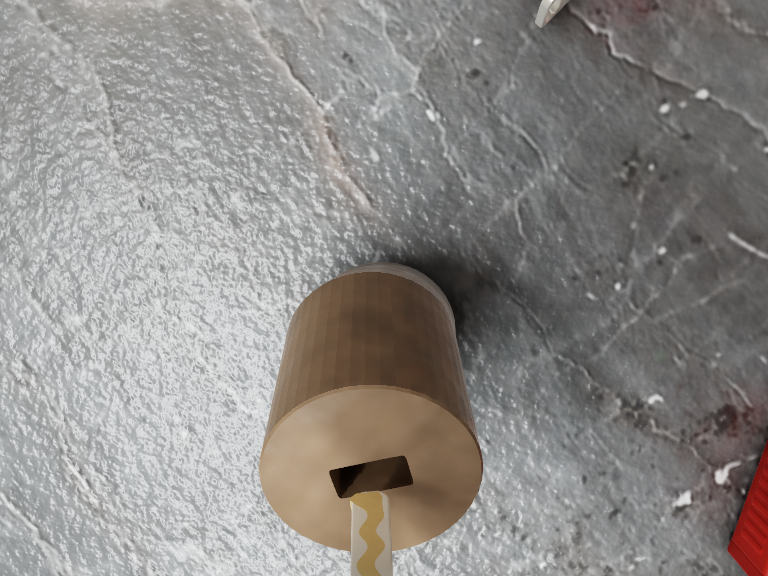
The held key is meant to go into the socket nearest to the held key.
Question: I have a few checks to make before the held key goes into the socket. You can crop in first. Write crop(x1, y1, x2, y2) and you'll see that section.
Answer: crop(300, 386, 490, 576)
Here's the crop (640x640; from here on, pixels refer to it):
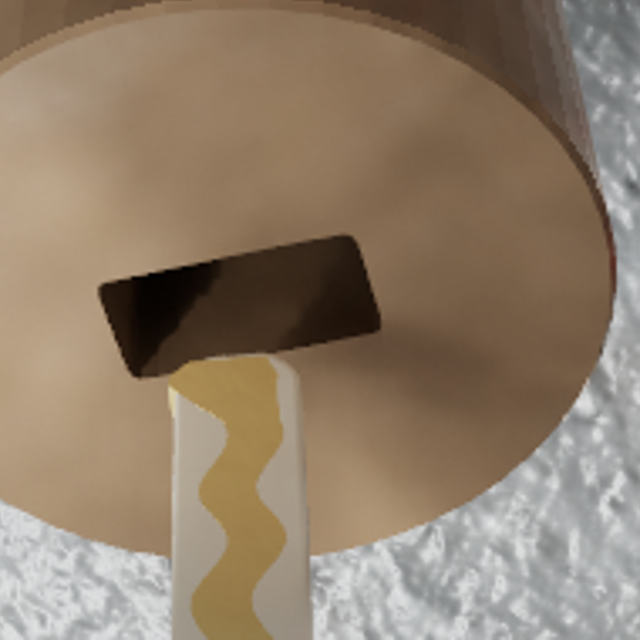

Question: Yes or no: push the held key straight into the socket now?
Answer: No. Roll the held key 10 degrees anticlockwise, as seen from its tail end. Then guide it straight in.
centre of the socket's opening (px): (240, 308)
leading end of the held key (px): (233, 367)
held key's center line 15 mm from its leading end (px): (236, 595)
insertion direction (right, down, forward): [-0.02, -0.47, 0.88]
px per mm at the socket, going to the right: 17.4
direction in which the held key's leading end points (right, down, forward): [-0.03, -0.47, 0.88]
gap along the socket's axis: 0.5 cm
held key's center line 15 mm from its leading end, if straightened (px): (233, 596)
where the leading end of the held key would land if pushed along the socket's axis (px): (234, 307)
